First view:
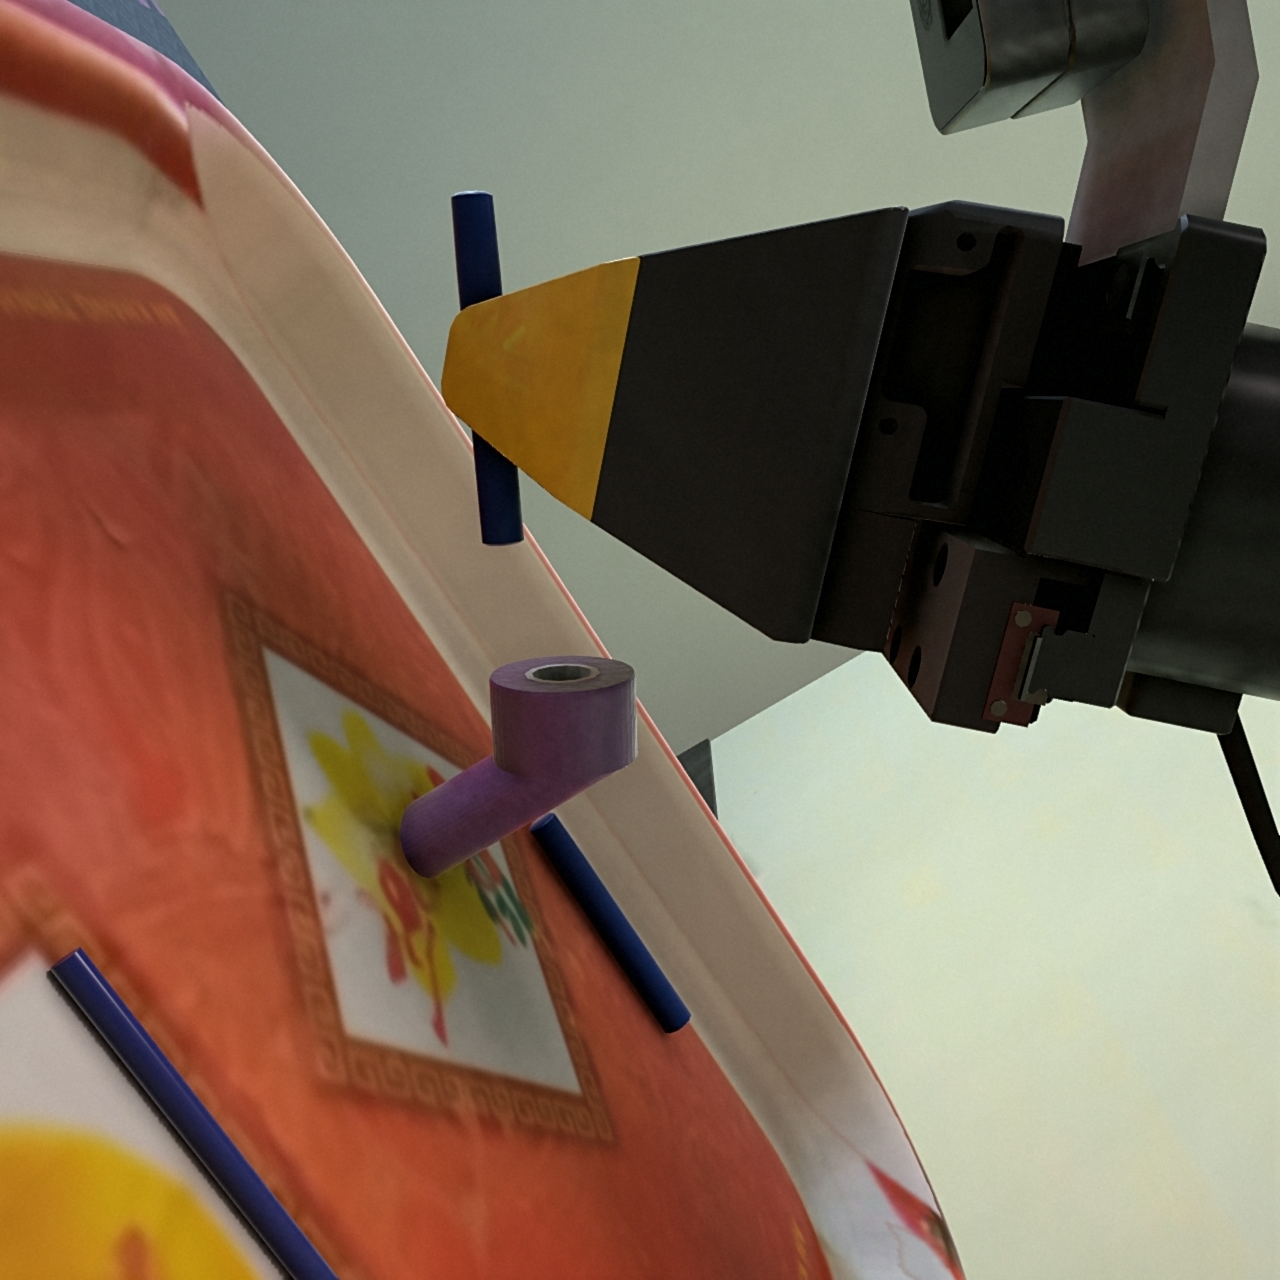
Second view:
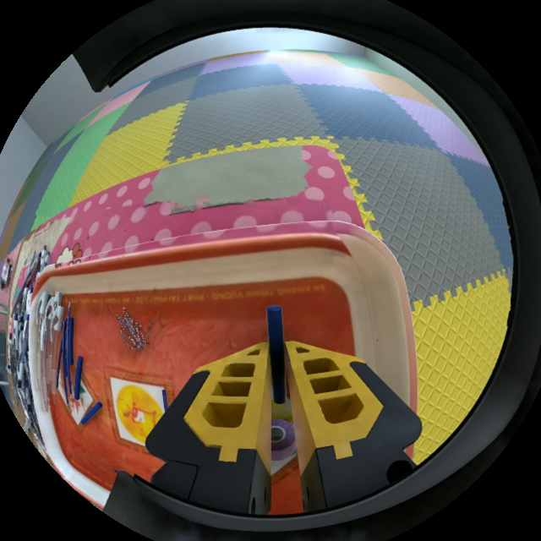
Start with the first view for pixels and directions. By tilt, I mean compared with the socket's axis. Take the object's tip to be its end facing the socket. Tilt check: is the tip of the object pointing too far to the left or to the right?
right

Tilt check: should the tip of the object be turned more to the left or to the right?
left

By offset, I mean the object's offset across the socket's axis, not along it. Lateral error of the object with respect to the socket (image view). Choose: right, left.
Left

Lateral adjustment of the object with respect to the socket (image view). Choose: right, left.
Right

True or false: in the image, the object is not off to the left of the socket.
False

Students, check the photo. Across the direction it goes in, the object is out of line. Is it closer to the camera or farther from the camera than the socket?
Farther

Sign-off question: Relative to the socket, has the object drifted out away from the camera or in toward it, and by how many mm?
Out away from the camera, 5.9 mm

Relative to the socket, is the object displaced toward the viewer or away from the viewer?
Away from the viewer

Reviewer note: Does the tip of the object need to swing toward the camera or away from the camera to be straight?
The tip needs to swing 2° away from the camera.
